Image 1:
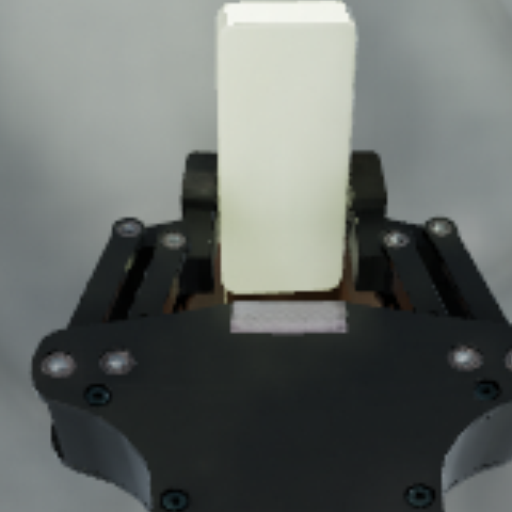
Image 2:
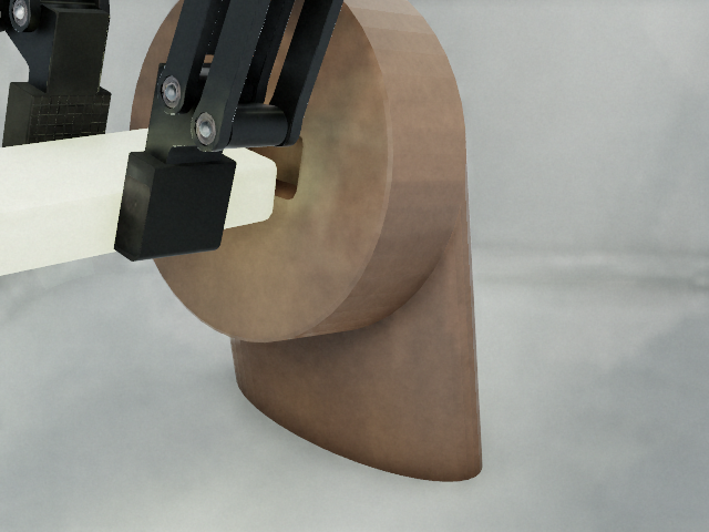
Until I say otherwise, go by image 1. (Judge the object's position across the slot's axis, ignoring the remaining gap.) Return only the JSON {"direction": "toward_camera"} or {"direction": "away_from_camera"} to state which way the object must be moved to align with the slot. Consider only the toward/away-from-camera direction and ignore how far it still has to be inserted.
{"direction": "toward_camera"}
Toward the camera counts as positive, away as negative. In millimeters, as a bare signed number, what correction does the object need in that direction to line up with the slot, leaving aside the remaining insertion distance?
2.8
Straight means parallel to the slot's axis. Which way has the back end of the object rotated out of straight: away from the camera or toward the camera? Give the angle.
Away from the camera, 8°
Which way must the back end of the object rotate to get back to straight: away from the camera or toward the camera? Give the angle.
Toward the camera, 8°
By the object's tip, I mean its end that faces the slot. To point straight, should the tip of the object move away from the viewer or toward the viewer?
away
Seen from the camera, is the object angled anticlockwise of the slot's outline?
No
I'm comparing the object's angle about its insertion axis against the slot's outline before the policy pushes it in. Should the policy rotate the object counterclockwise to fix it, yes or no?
Yes.
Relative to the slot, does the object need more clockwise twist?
No.
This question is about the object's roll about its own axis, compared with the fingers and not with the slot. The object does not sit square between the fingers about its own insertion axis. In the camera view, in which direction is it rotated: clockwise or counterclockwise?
Counterclockwise
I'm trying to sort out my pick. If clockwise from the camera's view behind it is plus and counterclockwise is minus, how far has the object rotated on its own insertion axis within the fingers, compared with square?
-3°
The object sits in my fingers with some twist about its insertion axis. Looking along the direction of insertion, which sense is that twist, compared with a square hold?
Counterclockwise
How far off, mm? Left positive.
1.7 mm
